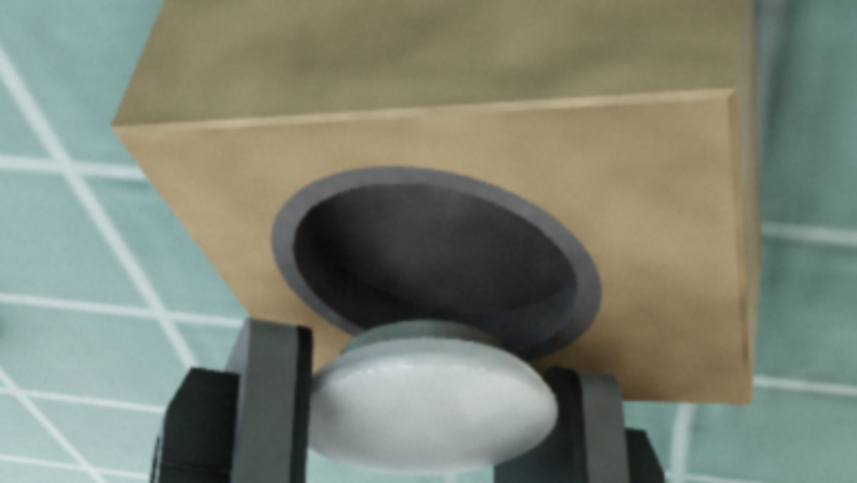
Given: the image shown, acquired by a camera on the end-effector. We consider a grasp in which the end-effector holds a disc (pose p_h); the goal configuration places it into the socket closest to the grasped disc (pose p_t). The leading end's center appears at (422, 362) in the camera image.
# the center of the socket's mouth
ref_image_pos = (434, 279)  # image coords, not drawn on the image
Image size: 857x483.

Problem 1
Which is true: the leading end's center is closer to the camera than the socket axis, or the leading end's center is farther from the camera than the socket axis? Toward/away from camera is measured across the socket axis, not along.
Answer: Farther
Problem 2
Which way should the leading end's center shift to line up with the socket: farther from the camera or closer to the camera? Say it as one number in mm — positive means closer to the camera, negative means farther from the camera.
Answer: 5.8
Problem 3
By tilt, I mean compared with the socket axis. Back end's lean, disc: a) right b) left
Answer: a
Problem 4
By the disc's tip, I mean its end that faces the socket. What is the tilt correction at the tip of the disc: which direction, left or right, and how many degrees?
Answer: Right, 12°
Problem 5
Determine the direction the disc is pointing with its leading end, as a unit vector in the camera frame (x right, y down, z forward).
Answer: [-0.02, -0.91, 0.42]
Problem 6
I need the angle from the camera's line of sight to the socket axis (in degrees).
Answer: 56
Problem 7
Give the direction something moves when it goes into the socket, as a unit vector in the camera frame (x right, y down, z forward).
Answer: [0.19, -0.88, 0.44]
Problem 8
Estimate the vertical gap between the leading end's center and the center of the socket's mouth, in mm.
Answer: 7.5
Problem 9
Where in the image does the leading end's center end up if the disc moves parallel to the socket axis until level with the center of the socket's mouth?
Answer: (435, 307)
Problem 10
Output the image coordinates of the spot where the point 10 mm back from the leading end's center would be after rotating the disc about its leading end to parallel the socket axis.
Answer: (405, 440)
